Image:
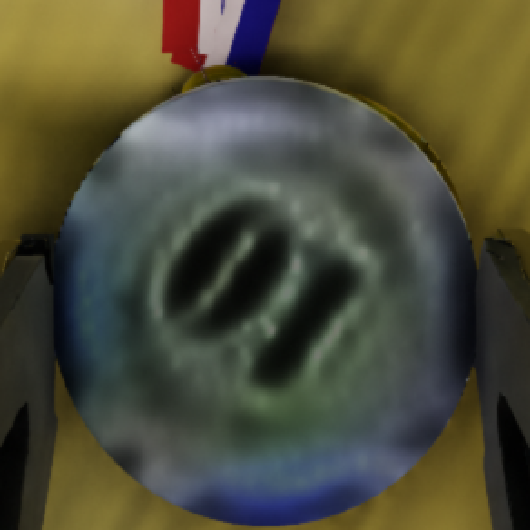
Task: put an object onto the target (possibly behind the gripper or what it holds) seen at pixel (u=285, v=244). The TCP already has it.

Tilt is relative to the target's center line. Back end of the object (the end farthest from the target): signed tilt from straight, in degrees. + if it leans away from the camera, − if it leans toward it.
-11.6°
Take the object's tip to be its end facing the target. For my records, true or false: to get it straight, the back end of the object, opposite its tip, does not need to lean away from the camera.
False
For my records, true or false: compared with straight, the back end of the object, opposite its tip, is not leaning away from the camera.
True
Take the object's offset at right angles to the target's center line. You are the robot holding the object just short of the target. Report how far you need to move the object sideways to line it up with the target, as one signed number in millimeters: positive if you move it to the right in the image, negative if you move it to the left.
+2 mm
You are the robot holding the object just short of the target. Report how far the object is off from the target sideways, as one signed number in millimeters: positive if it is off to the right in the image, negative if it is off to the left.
-2 mm
